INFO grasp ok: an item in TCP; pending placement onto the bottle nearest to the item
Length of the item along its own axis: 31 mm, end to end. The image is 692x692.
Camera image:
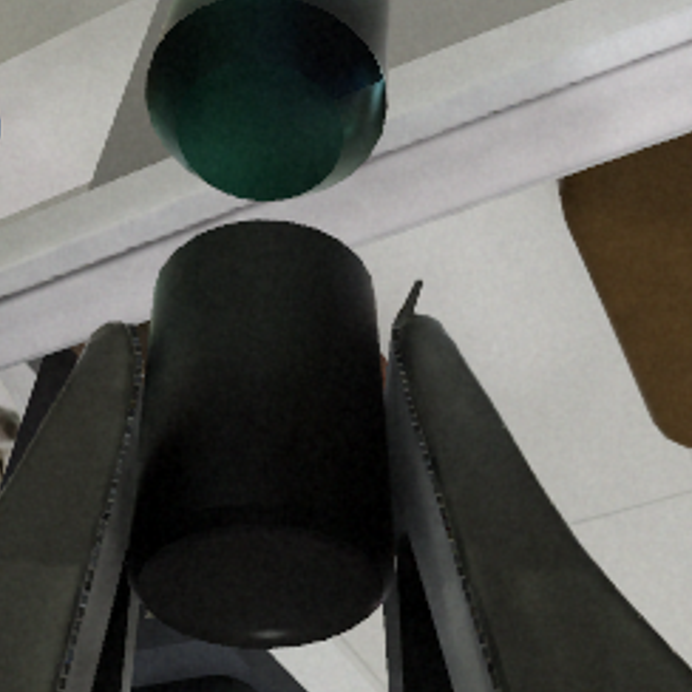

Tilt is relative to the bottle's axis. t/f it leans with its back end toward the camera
false
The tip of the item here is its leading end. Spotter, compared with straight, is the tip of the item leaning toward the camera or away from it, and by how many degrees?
Toward the camera, 3°
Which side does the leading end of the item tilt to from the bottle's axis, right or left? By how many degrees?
left, 6 deg
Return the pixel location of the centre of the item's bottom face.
[264, 302]
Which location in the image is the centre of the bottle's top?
[259, 134]
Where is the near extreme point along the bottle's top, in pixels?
[271, 56]
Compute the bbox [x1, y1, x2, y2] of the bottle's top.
[169, 55, 349, 206]
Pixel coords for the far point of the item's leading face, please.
[250, 375]
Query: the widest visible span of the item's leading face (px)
222 px
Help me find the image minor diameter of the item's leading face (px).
156 px
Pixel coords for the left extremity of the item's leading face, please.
[153, 291]
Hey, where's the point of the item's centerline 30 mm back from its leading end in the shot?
[261, 576]
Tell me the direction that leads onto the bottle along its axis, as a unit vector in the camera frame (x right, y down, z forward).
[0.13, -0.64, 0.76]
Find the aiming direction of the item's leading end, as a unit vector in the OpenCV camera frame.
[0.03, -0.68, 0.73]
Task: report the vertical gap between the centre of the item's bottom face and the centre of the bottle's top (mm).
27.6 mm
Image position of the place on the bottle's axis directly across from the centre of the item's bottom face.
[228, 297]
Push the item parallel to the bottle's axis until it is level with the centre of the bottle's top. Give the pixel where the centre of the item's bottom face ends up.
[289, 139]
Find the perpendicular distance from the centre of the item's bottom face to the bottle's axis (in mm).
3.4 mm
